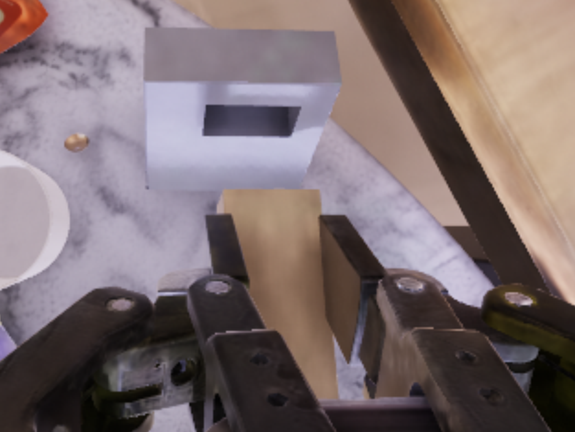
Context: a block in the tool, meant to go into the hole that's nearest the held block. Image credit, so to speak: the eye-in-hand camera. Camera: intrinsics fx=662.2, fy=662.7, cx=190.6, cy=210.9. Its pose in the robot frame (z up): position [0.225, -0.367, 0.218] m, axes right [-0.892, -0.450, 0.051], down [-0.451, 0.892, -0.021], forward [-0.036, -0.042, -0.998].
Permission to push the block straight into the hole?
No. Swing the block's back end 9° toward the viewer, pivoting on its leading end. Move the block 3 mm to the left and 2 mm toward the viewer. Then push it straight in.
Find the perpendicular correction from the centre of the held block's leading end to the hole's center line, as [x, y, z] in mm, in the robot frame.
[3.1, 1.0, 1.0]
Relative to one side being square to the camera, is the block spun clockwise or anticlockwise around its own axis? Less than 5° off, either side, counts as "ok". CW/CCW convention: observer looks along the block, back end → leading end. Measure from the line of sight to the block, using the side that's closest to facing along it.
Clockwise
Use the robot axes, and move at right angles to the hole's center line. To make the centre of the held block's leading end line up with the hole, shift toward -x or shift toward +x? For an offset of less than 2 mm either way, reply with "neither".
+x
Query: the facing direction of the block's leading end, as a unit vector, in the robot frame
[0.44, -0.85, -0.28]
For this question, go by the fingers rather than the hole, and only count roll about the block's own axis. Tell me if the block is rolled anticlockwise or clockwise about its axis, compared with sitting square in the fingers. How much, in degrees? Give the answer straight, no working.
Clockwise, 1°
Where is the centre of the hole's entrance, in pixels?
[250, 121]
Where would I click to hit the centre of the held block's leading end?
[266, 197]
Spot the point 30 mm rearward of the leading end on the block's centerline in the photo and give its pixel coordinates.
[274, 310]
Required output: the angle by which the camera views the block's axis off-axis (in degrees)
72°
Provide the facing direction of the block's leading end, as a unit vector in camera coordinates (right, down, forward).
[-0.03, -0.95, 0.30]
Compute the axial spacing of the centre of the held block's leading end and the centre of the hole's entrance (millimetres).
23 mm
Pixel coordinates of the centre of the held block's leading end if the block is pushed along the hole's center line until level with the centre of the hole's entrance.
[261, 123]
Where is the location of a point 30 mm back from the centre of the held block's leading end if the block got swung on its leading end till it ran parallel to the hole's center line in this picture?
[274, 306]
